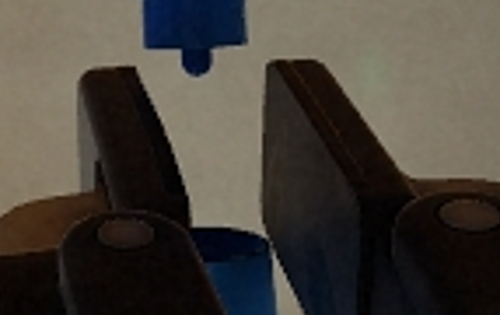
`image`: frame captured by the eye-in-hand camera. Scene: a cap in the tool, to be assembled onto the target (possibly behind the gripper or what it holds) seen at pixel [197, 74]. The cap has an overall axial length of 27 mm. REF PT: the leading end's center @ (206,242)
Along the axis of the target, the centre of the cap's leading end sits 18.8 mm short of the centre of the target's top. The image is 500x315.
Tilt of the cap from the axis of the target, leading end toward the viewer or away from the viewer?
toward
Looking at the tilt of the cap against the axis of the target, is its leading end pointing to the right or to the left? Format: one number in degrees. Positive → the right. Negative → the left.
1
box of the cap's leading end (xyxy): [142, 225, 271, 260]
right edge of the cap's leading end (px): (271,242)
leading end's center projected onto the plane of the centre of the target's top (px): (197,80)
